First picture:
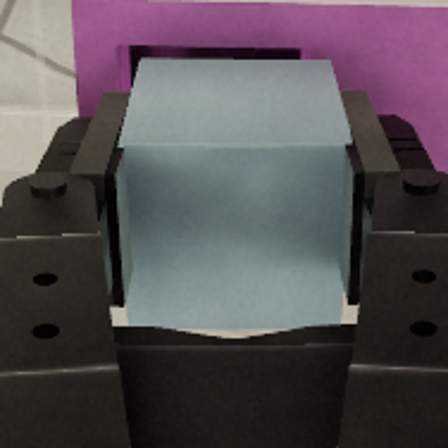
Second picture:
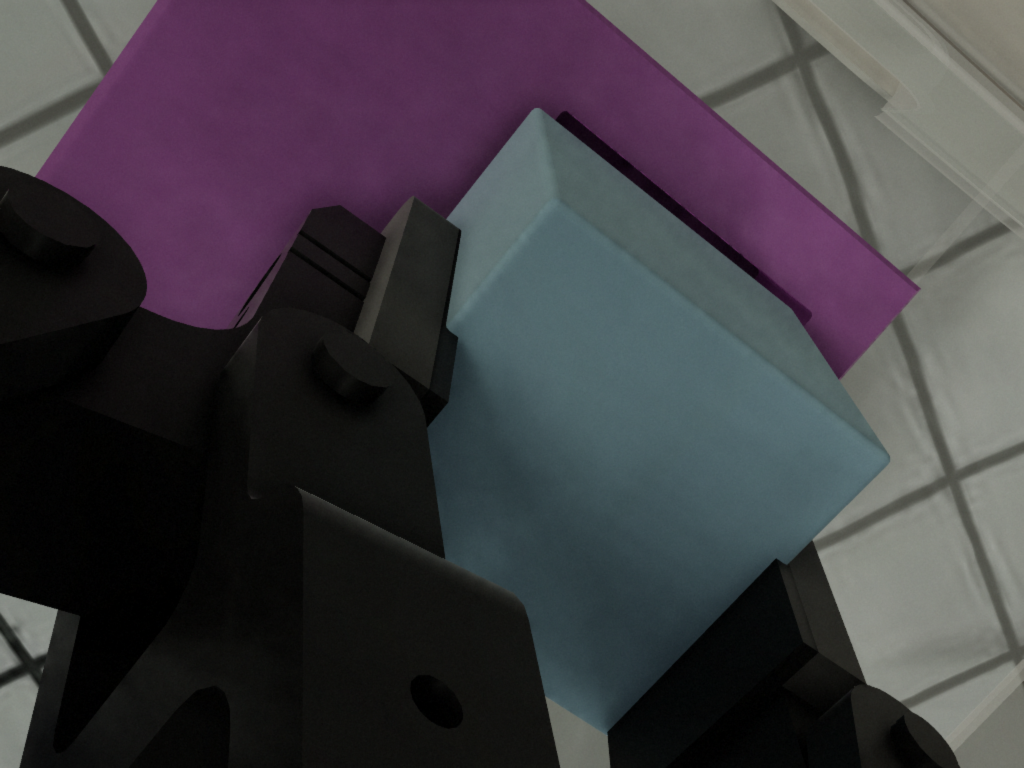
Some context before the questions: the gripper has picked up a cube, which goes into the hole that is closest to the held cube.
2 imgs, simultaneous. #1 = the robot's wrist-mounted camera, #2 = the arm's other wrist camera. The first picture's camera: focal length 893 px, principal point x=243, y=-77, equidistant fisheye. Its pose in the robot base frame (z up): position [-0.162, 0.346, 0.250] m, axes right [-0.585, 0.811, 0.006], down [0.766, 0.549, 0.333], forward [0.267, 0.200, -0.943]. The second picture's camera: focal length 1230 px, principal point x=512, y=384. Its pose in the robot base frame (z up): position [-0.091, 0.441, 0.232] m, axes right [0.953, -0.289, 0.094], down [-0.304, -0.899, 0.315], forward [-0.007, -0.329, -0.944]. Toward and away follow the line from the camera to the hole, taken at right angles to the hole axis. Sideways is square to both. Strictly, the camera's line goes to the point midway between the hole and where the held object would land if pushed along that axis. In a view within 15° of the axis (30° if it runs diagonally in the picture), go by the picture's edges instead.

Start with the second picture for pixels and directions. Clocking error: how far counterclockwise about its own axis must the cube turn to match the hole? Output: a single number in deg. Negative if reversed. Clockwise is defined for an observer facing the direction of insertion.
-1

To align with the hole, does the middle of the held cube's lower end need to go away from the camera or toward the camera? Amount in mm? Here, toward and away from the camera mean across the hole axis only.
3.7 mm away

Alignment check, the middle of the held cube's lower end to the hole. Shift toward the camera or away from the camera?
Away

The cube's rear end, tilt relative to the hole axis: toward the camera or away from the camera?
Away

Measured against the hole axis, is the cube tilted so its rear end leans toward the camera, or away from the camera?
Away

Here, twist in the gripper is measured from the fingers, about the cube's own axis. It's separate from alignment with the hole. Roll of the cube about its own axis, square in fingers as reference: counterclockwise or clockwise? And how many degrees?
1 degree clockwise

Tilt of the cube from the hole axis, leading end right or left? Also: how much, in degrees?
6 degrees right

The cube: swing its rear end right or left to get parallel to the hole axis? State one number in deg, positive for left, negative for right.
-6
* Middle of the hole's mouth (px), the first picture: x=212, y=130
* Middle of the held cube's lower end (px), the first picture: x=234, y=143
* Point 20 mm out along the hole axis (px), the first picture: x=209, y=190
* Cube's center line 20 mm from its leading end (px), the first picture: x=235, y=196
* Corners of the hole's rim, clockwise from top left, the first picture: x=115, y=44, x=311, y=48, x=301, y=205, x=122, y=201
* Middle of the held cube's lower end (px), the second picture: x=561, y=337
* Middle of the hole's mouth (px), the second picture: x=586, y=344
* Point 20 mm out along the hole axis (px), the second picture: x=618, y=404
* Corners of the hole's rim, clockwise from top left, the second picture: x=564, y=108, x=814, y=314, x=606, y=553, x=354, y=375
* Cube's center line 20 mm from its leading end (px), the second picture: x=573, y=416
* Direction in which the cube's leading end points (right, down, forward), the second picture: [-0.02, -0.40, 0.92]
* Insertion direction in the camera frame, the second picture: [-0.09, -0.32, 0.94]
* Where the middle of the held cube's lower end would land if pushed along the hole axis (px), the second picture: x=555, y=324
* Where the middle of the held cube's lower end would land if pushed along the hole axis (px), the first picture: x=234, y=129
